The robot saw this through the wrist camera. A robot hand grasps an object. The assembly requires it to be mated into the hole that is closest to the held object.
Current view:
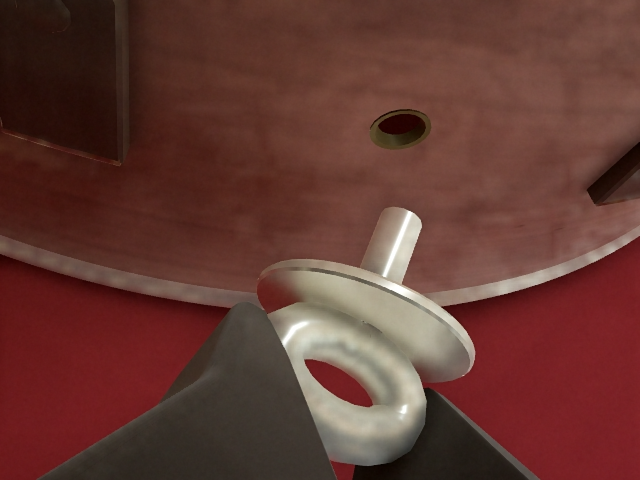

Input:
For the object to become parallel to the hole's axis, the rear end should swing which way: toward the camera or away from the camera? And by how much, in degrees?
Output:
away, 5.8 degrees
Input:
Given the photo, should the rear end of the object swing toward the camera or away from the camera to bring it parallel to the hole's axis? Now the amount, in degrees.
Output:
away, 5.8 degrees
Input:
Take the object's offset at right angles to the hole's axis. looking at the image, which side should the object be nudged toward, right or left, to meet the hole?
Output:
right
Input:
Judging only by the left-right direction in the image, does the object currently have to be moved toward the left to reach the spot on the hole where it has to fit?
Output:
No
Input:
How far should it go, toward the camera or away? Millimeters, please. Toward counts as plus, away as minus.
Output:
+7 mm
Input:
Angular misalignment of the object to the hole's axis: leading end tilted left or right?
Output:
right
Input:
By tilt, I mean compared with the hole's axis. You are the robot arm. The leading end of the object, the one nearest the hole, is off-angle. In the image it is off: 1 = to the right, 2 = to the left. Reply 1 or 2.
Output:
1
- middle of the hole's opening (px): (400,131)
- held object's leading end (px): (401,219)
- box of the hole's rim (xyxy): [376, 115, 424, 146]
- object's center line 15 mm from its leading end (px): (363,319)
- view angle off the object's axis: 58.5 degrees
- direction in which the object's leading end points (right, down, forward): [0.36, -0.81, 0.45]
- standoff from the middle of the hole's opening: 9 mm
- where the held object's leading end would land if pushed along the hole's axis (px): (392,162)
